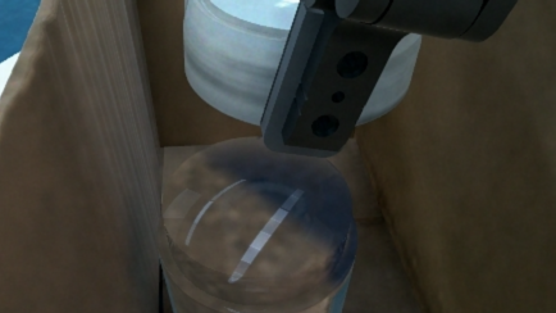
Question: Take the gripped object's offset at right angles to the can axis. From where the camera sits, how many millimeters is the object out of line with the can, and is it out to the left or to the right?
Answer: 11.2 mm, to the right

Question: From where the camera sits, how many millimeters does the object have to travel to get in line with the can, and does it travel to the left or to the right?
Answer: 11.2 mm, to the left

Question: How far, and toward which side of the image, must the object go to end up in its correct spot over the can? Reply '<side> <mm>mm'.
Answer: left 11.2mm

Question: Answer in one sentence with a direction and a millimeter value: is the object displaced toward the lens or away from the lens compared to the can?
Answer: It is displaced 30.3 mm away from the lens.

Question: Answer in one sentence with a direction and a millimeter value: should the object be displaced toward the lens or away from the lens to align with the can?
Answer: It should be displaced 30.3 mm toward the lens.

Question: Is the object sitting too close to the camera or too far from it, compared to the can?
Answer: Too far

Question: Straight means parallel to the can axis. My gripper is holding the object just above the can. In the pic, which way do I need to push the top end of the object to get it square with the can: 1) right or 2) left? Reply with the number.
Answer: 2

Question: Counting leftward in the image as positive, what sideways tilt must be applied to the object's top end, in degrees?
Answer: 2.4°
